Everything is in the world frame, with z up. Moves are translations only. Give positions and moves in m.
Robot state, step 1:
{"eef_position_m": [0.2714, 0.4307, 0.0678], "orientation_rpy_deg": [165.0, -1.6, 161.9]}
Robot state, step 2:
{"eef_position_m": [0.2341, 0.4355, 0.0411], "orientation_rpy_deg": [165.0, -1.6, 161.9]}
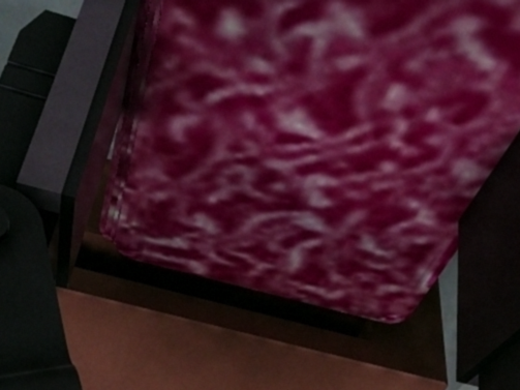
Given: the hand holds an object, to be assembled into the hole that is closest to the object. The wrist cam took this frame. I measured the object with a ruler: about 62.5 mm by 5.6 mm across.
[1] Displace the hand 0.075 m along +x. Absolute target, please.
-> [0.3091, 0.4355, 0.0411]
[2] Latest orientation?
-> [165.0, -1.6, 161.9]
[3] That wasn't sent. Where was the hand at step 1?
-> [0.2714, 0.4307, 0.0678]
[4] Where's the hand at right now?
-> [0.2341, 0.4355, 0.0411]
